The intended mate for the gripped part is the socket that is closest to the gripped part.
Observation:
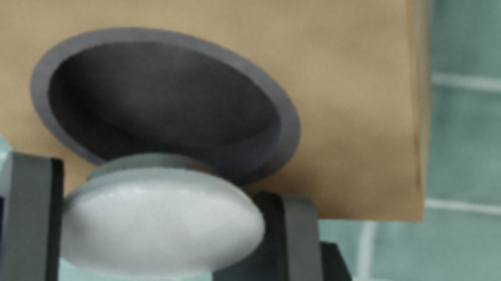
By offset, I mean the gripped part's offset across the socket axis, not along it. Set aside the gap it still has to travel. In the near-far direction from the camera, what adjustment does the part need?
Move it nearer the camera.
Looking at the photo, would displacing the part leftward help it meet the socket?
Yes
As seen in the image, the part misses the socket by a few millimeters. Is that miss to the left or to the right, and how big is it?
To the right, 0.9 mm
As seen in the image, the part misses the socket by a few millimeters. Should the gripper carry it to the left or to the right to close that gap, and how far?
To the left, 0.9 mm
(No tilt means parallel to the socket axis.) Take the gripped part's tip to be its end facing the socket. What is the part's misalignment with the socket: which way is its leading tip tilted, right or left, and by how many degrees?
Left, 12 degrees
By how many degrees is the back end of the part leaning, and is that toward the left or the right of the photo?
12°, toward the right.
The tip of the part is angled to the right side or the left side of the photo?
It is angled to the left side.
